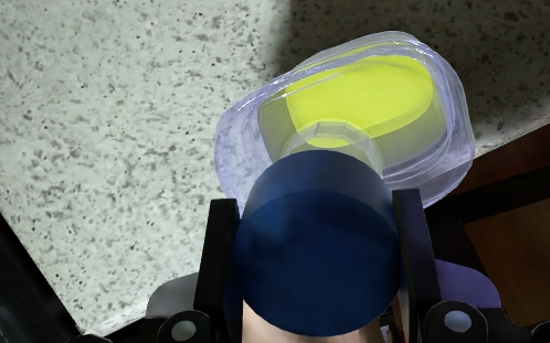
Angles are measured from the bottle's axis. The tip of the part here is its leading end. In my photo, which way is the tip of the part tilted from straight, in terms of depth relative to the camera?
Toward the camera
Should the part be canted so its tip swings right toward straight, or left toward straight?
Right
